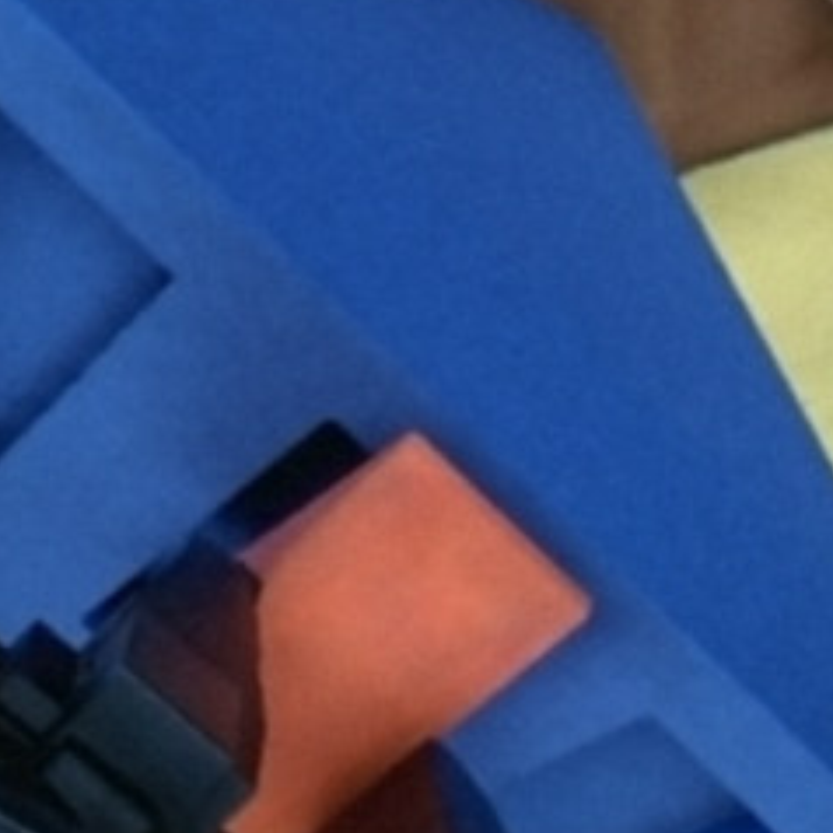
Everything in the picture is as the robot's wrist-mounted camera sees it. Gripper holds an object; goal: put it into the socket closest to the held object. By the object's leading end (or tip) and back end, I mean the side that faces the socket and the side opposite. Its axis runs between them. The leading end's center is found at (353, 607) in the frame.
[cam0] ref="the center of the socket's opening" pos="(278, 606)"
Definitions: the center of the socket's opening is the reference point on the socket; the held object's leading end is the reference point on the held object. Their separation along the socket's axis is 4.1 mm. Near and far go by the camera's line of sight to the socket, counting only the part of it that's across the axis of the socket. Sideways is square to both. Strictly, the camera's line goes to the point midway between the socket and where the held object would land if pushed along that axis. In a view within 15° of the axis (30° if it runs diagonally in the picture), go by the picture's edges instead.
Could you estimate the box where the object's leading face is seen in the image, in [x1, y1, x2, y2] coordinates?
[149, 426, 600, 748]
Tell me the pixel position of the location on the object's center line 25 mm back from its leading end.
(272, 767)
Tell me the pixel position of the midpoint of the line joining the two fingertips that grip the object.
(270, 729)
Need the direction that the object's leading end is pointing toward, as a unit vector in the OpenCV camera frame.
[0.35, -0.58, 0.73]
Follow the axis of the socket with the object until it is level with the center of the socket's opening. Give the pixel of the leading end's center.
(363, 585)
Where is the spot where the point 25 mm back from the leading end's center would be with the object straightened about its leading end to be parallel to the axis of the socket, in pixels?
(279, 759)
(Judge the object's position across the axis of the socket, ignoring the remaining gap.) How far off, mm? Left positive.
-8.6 mm
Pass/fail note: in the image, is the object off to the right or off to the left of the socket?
Off to the right
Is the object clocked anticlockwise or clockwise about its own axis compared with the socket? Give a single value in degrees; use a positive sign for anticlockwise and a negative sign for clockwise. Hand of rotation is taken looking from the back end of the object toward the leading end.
0
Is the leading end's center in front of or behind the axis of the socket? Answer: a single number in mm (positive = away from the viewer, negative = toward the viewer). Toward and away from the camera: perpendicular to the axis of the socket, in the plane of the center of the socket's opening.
-10.8
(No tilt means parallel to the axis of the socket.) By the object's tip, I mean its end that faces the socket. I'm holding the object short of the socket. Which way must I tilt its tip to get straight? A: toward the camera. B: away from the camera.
B
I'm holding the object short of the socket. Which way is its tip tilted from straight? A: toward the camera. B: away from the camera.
A
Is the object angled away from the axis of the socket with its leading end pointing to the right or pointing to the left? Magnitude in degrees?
Right, 1°
